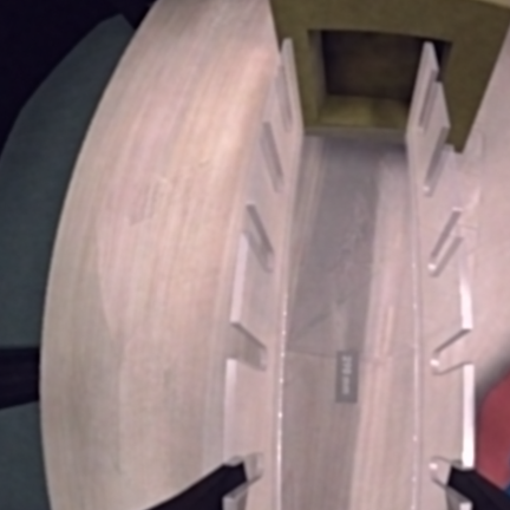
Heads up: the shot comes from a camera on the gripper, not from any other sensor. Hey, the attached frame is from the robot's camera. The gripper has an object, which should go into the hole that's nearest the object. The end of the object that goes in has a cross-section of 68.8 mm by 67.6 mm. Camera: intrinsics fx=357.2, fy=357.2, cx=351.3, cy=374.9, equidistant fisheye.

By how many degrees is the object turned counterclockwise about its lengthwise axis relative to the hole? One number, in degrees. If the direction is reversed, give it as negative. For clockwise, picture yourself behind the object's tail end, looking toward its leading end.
-2
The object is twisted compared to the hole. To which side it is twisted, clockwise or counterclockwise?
Clockwise
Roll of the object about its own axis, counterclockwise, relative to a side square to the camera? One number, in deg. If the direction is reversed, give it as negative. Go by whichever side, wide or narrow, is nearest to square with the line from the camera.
0
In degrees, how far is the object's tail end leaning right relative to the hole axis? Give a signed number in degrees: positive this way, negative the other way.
+6
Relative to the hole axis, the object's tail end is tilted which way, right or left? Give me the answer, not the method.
right
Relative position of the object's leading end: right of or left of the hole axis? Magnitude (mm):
10.1 mm left
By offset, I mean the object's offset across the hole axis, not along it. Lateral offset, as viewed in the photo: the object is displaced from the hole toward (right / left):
Left
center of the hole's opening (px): [376, 83]
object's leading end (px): [356, 88]
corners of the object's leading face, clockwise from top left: [284, 38], [431, 42], [410, 133], [298, 130]
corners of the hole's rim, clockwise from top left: [306, 29], [453, 41], [430, 134], [318, 122]
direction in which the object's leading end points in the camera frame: [0.02, -0.99, 0.11]
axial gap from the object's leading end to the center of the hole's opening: 7.0 mm
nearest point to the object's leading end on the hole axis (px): [375, 90]
